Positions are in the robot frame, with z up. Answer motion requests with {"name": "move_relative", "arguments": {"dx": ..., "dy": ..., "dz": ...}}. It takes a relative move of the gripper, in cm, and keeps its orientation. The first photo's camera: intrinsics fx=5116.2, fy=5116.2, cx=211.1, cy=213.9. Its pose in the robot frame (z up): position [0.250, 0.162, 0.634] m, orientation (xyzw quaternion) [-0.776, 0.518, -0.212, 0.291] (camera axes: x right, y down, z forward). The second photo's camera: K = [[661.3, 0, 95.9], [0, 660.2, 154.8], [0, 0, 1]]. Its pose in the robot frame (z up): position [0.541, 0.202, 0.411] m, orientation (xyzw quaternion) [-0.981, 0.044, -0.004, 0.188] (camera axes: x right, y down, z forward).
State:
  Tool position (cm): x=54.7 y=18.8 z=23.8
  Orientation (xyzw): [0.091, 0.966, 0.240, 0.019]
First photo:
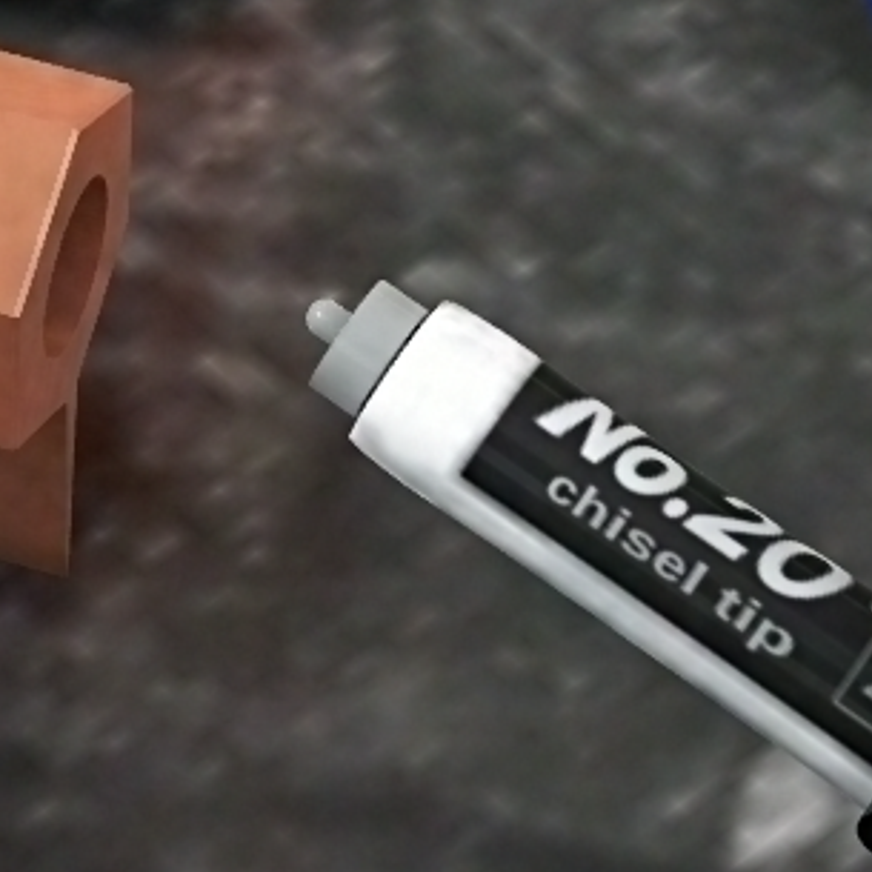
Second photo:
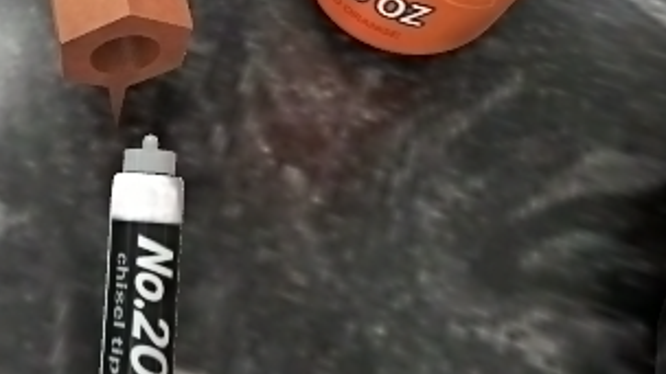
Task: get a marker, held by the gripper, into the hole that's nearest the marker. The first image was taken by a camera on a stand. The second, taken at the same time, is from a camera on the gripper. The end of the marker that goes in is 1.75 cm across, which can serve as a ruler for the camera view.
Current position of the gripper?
x=54.7 y=18.8 z=23.8
